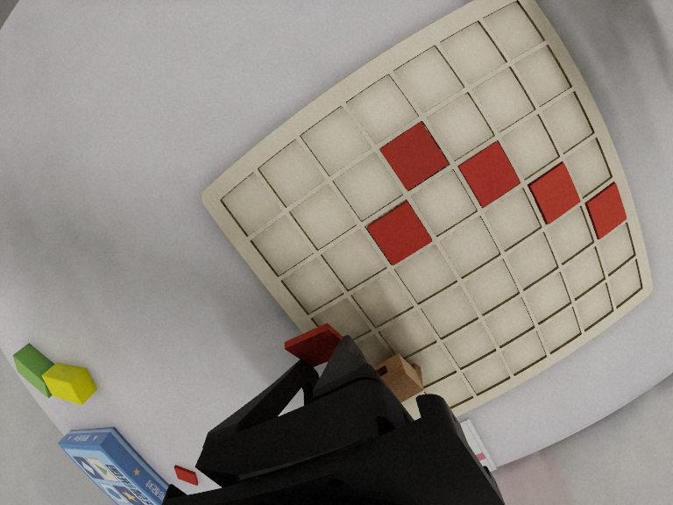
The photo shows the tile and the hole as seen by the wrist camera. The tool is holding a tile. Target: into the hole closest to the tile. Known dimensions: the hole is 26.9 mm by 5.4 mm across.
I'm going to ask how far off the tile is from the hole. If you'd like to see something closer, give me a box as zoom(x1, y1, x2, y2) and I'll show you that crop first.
zoom(250, 270, 410, 430)
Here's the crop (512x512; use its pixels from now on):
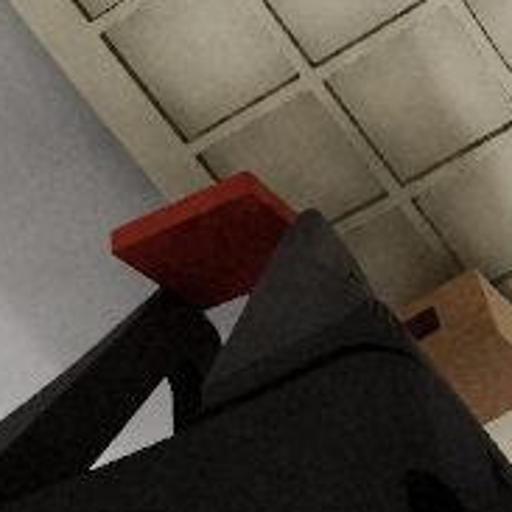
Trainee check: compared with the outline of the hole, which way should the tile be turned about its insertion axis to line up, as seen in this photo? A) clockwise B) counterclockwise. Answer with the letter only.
B
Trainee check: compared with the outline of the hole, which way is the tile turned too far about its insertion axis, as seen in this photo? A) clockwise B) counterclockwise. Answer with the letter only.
A
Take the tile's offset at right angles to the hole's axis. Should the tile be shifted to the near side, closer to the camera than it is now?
Yes
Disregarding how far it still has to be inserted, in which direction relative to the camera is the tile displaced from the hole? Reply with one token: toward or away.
away
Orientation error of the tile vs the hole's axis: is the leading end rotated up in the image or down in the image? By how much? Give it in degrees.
up, 1°
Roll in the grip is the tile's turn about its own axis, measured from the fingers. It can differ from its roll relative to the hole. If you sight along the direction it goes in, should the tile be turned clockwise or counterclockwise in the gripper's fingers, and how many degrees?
Counterclockwise, 6 degrees
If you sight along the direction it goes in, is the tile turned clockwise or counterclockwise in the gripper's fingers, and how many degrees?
Clockwise, 6 degrees
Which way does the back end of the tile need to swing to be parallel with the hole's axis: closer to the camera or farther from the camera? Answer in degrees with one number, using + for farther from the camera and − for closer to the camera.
9
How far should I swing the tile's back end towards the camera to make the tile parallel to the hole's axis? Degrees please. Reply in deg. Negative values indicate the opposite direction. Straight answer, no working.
-9
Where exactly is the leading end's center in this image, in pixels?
(263,276)
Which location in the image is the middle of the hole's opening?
(374,352)
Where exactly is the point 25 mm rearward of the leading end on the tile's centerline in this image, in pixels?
(179,214)
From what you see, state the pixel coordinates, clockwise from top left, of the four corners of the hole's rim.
(311,374), (433,305), (441,328), (317,397)
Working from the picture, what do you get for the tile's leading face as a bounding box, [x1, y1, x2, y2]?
[198, 237, 332, 313]
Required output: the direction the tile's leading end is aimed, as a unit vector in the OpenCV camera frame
[0.50, 0.59, 0.63]
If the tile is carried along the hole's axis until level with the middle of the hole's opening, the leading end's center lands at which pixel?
(352,346)
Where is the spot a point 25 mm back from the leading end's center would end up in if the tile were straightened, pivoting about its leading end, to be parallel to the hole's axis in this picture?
(169,200)
